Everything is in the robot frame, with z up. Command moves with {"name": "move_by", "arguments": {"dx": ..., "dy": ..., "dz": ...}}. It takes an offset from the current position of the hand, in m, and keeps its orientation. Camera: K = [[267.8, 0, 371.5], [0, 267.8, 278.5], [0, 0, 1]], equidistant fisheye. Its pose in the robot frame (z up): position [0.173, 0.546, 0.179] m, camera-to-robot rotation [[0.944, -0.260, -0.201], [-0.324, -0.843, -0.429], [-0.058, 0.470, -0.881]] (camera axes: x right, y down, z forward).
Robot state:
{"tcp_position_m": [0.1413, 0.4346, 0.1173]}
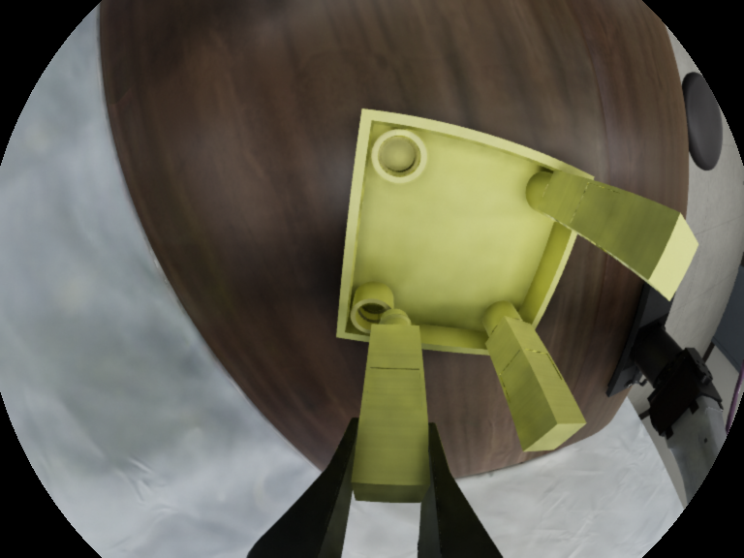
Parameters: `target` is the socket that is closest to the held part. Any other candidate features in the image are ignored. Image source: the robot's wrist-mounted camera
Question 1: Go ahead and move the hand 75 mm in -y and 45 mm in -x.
{"name": "move_by", "arguments": {"dx": -0.0450, "dy": -0.0750, "dz": 0.0000}}
